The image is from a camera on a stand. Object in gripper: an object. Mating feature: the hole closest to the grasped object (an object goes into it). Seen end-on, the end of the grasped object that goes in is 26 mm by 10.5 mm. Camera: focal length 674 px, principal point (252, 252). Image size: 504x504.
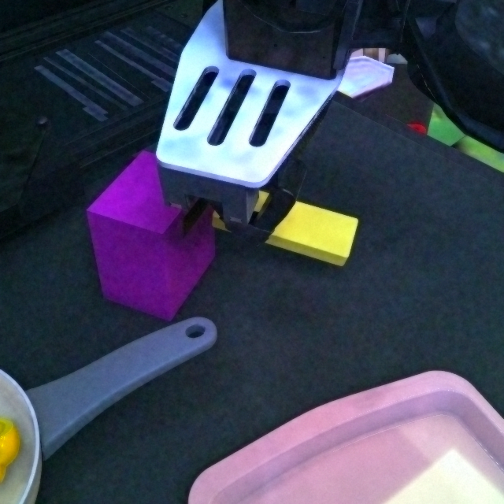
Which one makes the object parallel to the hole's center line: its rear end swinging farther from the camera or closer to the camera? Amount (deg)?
closer, 8°
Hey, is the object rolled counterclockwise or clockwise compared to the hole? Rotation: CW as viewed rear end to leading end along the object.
counterclockwise
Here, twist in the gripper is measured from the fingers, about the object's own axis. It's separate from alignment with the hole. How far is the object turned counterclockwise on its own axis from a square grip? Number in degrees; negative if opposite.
3
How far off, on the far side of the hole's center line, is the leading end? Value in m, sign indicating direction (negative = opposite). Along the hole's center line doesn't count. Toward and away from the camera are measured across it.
0.0197
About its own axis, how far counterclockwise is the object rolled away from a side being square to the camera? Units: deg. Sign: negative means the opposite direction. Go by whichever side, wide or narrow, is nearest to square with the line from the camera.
-35
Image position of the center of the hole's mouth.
(195, 212)
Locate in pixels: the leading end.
(219, 203)
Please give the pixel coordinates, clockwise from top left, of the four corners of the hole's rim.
(207, 188), (207, 206), (184, 237), (183, 219)
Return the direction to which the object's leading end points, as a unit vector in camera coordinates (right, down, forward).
[-0.95, -0.29, 0.14]
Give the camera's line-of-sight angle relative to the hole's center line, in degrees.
69°
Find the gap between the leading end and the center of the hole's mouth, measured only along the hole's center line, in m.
0.0041 m
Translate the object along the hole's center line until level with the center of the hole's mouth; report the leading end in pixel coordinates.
(212, 201)
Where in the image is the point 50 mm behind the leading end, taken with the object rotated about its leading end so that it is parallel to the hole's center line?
(303, 228)
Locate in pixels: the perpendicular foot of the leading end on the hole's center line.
(202, 214)
